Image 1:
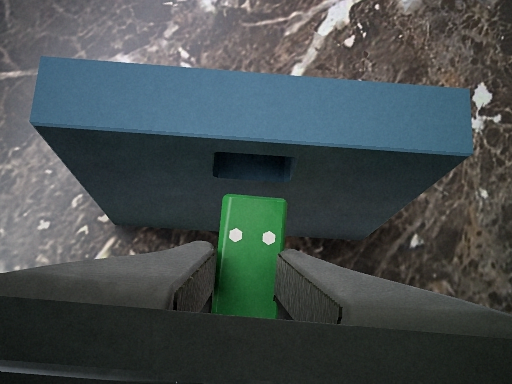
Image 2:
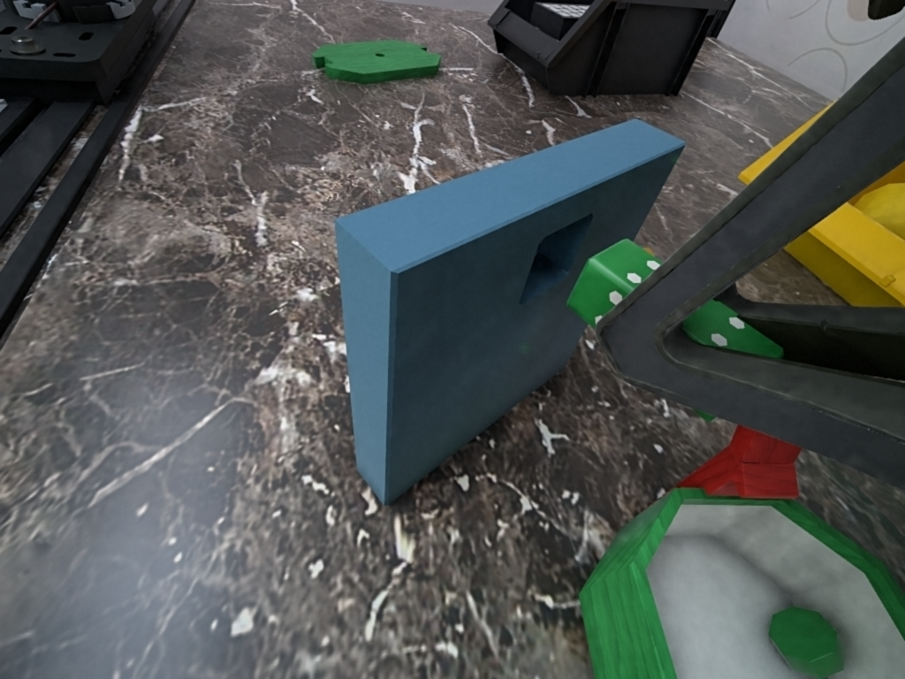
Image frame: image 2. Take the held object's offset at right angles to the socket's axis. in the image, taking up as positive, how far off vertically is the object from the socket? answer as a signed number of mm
+2.8 mm
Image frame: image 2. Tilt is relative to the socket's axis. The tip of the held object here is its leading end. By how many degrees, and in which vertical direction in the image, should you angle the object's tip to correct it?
2° down
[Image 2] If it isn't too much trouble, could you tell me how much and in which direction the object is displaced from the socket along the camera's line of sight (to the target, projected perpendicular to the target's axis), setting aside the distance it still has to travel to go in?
1.5 mm toward the camera
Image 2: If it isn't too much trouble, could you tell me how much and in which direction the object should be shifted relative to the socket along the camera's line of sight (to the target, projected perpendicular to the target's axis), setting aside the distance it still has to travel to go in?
1.5 mm away from the camera
